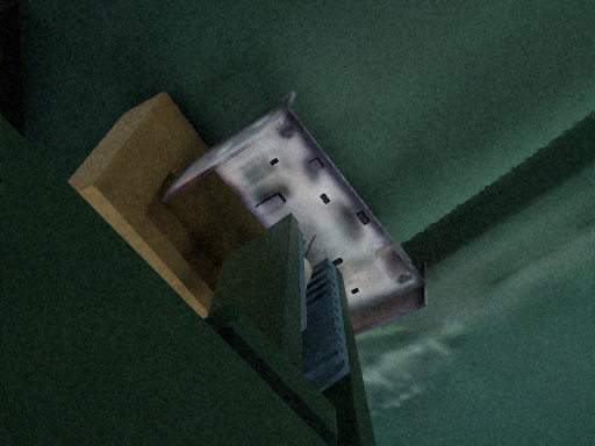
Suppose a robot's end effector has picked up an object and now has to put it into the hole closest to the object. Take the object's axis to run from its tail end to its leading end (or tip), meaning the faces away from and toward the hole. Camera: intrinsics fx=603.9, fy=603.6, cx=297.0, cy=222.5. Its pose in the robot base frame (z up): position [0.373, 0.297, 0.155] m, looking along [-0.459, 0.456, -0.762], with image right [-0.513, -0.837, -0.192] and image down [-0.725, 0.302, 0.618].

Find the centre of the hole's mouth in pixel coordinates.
[224, 270]
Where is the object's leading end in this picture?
[247, 263]
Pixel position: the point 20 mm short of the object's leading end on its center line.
[297, 235]
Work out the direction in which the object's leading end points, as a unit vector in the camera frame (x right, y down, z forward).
[-0.78, 0.44, 0.45]
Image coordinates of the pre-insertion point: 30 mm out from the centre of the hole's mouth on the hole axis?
[299, 244]
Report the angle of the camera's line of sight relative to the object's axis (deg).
57.2
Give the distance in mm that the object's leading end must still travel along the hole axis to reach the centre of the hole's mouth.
13.1 mm
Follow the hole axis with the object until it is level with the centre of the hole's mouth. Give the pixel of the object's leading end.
[215, 273]
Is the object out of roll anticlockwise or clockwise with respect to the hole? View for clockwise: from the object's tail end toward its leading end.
Clockwise
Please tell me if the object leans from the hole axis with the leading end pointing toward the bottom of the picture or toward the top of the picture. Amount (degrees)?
8.4° down
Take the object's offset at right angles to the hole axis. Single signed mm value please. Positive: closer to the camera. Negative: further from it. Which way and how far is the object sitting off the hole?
5.1
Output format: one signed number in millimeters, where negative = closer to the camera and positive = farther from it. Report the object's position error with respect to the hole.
-5.1
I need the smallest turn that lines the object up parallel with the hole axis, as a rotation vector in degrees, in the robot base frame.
[-4, 0, -7]
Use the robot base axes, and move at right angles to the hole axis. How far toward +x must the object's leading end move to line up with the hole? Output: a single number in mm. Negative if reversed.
-2.5
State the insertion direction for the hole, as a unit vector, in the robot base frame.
[0.00, 1.00, 0.00]
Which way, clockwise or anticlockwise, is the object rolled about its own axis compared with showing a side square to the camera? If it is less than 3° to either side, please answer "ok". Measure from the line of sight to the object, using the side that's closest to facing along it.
Anticlockwise
